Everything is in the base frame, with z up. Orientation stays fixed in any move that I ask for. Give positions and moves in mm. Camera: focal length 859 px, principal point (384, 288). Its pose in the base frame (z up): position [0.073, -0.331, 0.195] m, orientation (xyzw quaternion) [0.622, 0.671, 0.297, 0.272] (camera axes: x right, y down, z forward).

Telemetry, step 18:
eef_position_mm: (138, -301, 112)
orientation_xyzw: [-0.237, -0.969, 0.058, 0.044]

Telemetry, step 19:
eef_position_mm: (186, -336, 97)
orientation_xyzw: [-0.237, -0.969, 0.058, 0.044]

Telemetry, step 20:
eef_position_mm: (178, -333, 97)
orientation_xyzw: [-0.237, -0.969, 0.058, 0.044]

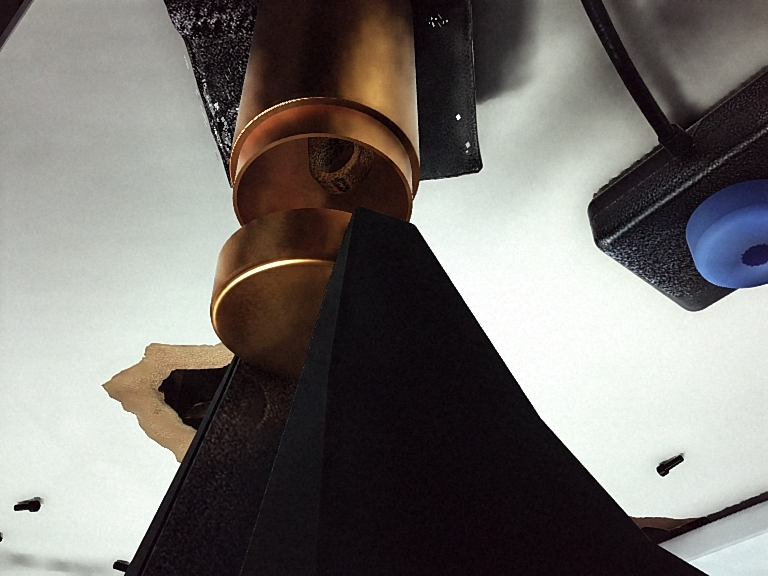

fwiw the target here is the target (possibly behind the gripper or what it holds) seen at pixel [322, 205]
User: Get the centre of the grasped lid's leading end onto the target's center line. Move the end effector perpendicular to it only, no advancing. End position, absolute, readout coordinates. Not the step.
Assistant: (171, -333, 97)
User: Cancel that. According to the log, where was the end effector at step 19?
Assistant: (186, -336, 97)
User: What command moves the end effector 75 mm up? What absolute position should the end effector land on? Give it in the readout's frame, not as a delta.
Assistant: (178, -333, 172)
